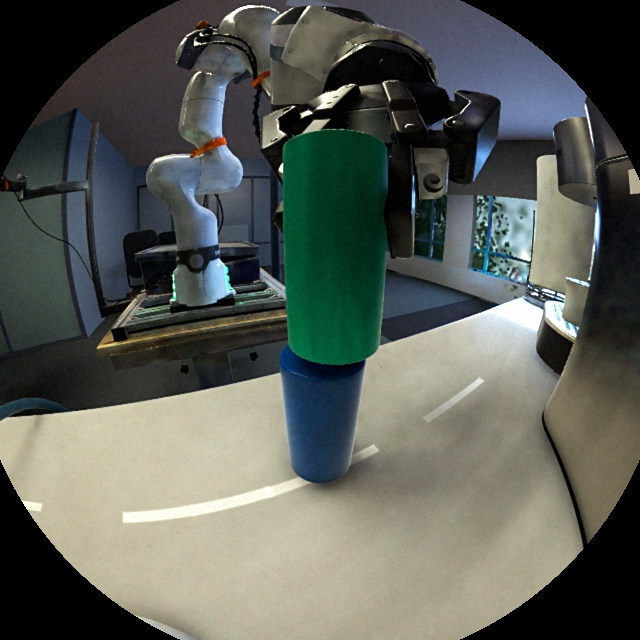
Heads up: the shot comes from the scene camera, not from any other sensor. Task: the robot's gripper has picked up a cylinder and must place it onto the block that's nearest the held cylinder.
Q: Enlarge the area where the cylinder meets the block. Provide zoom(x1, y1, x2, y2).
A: zoom(160, 80, 550, 470)
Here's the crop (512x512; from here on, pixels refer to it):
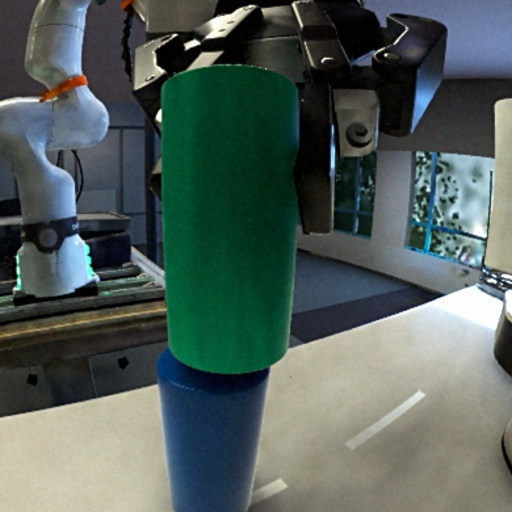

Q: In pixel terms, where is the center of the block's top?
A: (213, 359)

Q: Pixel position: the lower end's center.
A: (228, 343)

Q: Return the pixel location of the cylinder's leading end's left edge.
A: (169, 342)

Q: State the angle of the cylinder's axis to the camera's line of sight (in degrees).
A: 63.7°

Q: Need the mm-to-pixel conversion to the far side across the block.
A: 1.9

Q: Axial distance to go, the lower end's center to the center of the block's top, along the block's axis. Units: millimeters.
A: 5.3 mm

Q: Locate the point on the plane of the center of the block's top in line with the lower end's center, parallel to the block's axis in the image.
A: (227, 362)

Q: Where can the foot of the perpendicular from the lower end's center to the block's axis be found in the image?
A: (213, 341)

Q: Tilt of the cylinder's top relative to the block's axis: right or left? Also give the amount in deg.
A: left, 1.1°

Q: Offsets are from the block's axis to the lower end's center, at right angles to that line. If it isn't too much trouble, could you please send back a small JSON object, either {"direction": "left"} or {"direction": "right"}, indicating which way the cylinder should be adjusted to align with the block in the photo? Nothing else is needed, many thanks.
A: {"direction": "left"}

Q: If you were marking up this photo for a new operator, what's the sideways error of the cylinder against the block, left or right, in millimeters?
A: Right, 3.7 mm

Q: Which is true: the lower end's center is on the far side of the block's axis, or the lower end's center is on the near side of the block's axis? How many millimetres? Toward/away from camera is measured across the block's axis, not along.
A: near side, 0.9 mm
